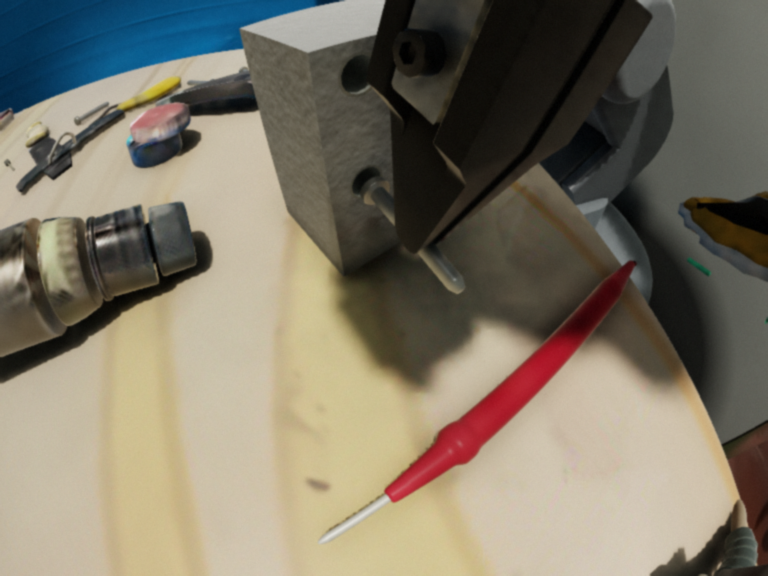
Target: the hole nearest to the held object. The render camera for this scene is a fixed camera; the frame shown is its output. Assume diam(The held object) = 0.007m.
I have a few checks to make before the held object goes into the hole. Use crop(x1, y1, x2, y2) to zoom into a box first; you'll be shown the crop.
crop(320, 110, 500, 290)
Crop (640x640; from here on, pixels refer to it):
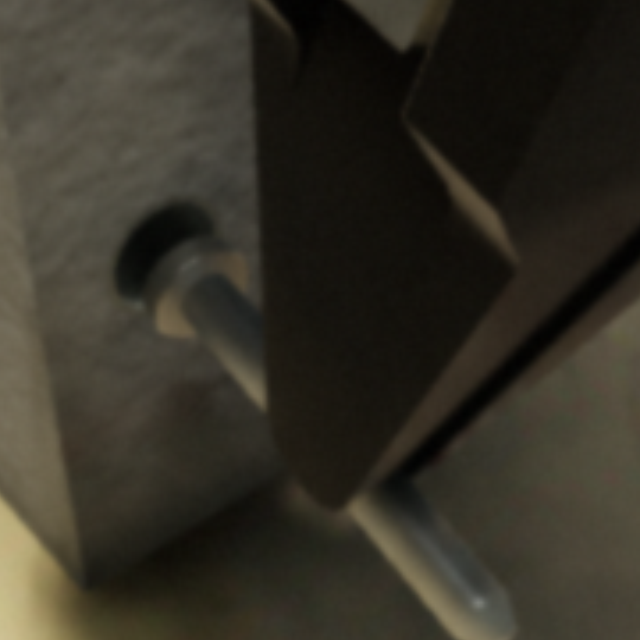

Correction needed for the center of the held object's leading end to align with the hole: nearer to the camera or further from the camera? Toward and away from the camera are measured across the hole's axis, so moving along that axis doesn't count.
Further

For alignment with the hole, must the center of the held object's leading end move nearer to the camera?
No

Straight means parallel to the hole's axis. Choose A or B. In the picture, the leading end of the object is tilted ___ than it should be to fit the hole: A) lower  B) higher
B

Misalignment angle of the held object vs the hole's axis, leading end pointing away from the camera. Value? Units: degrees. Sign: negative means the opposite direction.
-3

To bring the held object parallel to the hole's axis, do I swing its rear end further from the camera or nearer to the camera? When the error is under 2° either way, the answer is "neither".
Nearer

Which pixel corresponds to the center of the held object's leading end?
(179, 268)

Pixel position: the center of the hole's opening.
(165, 256)

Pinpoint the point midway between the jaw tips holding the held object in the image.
(312, 492)

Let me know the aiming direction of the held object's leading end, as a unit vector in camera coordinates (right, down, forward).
[-0.56, -0.75, 0.36]

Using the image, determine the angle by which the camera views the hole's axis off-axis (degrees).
50°

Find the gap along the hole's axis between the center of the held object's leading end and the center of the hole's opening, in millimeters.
2.2 mm

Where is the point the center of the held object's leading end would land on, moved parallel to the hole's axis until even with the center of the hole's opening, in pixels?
(159, 252)

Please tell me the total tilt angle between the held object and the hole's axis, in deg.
7°
